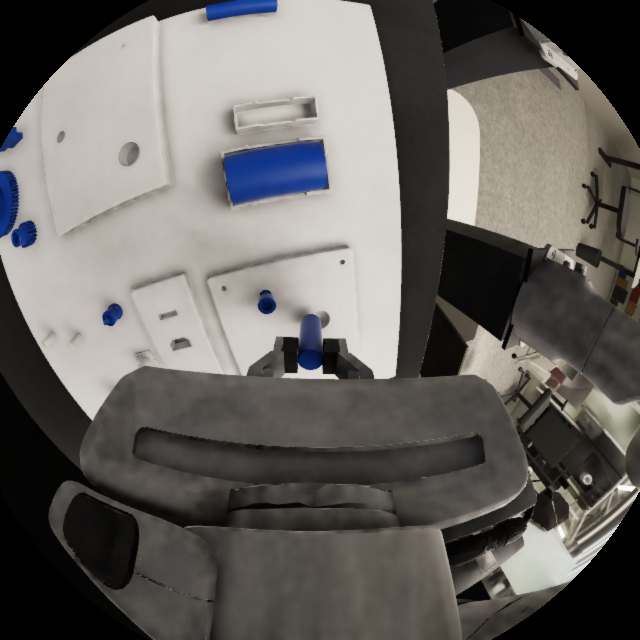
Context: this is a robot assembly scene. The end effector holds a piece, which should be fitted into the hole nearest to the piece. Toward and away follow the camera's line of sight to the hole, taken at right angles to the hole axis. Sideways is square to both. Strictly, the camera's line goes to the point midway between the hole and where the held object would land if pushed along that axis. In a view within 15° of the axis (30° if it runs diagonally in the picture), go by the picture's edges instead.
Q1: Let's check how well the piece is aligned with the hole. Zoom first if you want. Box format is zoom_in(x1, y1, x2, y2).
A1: zoom_in(260, 290, 360, 390)
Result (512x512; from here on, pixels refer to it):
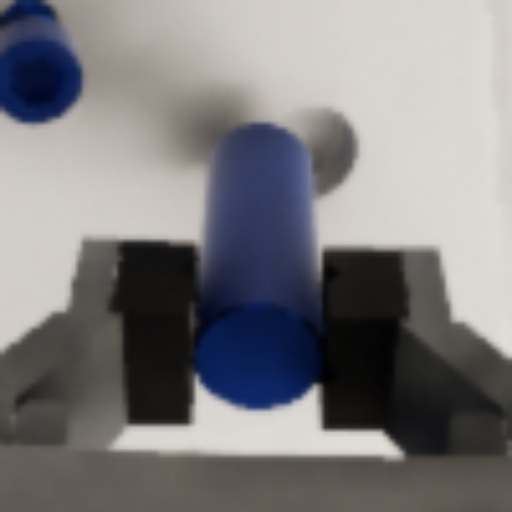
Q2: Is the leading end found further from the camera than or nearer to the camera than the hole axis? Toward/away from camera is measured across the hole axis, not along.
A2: nearer
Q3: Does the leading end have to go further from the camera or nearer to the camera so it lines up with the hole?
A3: further
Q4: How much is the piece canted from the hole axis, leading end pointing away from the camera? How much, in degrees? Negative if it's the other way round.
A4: 7
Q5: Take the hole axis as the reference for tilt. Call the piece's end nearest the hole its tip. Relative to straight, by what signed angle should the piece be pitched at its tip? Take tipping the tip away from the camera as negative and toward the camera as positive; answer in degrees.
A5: +7°
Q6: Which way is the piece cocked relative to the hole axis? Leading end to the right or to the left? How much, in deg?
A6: right, 11 degrees
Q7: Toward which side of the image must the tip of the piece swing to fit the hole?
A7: Left
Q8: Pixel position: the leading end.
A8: (259, 168)
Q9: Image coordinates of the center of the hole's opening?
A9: (305, 155)
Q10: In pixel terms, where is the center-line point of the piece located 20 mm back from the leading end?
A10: (259, 236)
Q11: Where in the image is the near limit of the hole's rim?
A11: (285, 113)
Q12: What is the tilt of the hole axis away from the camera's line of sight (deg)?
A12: 32 degrees
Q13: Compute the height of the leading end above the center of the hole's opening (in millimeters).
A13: 7.0 mm
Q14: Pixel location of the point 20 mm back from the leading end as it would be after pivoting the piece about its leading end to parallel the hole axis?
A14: (290, 238)
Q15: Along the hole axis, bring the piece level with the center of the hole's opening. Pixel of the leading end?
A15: (250, 147)
